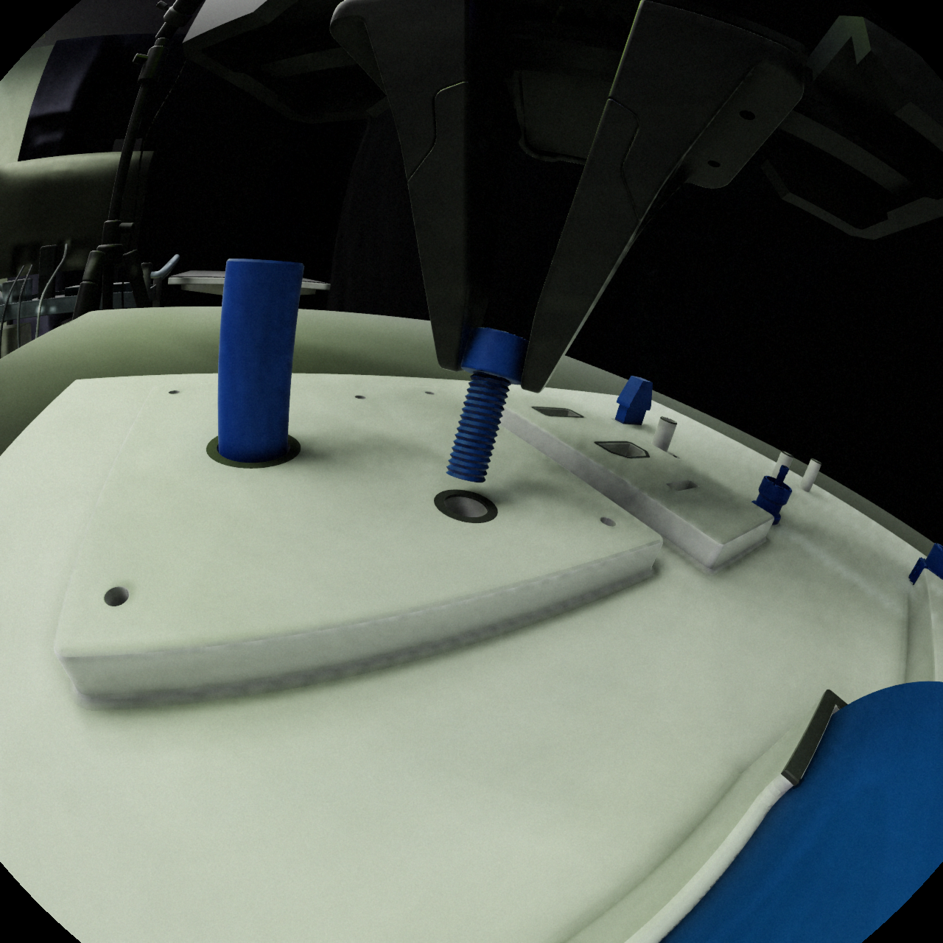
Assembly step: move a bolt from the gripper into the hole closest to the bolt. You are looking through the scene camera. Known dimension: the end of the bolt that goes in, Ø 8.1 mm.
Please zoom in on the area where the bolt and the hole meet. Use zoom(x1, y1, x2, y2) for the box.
zoom(310, 300, 570, 560)
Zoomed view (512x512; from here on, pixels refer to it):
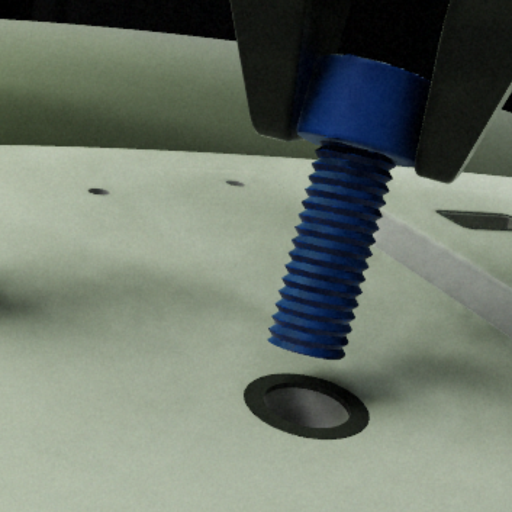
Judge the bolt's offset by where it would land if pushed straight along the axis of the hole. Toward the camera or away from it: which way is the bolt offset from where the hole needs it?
Away
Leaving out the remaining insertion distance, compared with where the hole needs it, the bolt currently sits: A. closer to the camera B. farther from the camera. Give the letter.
B
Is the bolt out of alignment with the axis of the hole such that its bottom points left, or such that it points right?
Left
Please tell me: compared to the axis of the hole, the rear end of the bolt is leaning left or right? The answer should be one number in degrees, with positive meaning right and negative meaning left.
2
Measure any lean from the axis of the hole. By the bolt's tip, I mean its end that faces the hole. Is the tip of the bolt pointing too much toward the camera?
Yes
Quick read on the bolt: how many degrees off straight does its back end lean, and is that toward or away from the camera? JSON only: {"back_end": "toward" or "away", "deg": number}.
{"back_end": "away", "deg": 16}
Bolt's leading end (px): (305, 348)
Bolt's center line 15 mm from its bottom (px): (343, 202)
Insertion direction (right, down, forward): [-0.20, 0.89, 0.40]
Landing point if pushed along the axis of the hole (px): (295, 390)
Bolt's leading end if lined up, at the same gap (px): (316, 362)
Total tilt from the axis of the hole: 16 degrees
